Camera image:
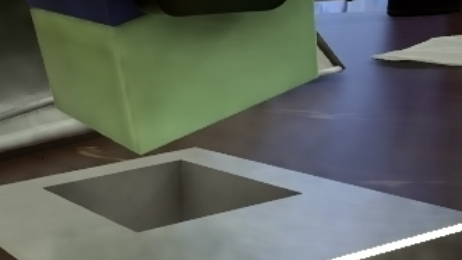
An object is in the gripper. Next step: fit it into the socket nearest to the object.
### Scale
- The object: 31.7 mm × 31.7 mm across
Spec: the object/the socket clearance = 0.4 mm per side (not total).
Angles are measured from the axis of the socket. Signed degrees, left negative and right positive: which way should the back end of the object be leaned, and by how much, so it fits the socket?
+9°
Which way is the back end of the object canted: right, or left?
It's canted left.
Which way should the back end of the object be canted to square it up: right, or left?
It should be canted right.
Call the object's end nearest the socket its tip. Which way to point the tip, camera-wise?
Toward the camera.
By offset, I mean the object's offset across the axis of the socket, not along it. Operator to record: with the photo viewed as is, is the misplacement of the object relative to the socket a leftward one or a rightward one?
Rightward
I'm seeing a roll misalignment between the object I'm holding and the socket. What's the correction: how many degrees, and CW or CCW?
5° CCW
